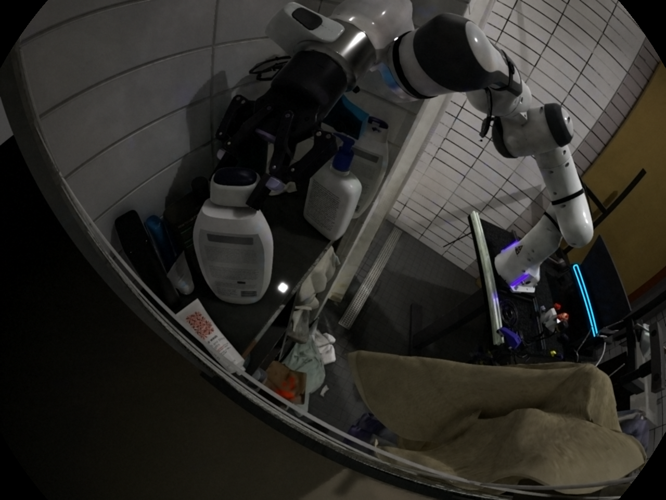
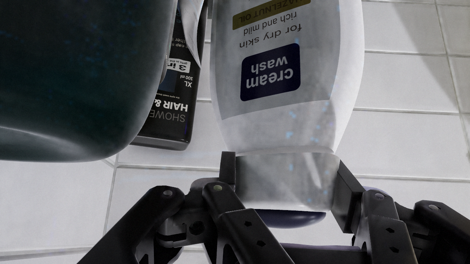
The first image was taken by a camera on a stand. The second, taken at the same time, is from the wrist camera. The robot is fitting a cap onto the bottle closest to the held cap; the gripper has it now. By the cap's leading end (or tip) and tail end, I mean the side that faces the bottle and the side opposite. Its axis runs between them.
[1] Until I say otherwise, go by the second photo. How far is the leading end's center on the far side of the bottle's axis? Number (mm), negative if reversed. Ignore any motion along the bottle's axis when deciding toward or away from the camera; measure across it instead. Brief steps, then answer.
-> The second photo: leading end at (280, 159), bottle at (280, 156)
The first photo: leading end at (237, 195), bottle at (229, 207)
Let g be the gap along the axis, d the offset away from the second photo's camera, and s the offset to the right in the second photo
s ≈ 0.2 mm
In the second photo it looks 1.8 mm out along the axis: 0.96 g + 0.26 d = 1.8
In the first photo it looks 12.5 mm out along the axis: 0.7 g - 0.57 d - 0.43 s = 12.5
Solving: g = 5.9 mm, d = -14.8 mm
Final answer: -14.8

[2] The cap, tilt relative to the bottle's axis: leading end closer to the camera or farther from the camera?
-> closer
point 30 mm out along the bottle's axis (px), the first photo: (228, 186)
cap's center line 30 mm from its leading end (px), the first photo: (234, 174)
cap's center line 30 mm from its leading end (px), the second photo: (279, 218)
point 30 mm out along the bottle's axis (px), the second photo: (280, 209)
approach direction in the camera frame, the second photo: [0.04, -0.94, 0.34]
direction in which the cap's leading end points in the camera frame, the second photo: [0.05, -0.97, 0.26]
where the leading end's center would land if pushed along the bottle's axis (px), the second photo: (280, 149)
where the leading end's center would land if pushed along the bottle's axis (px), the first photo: (237, 199)
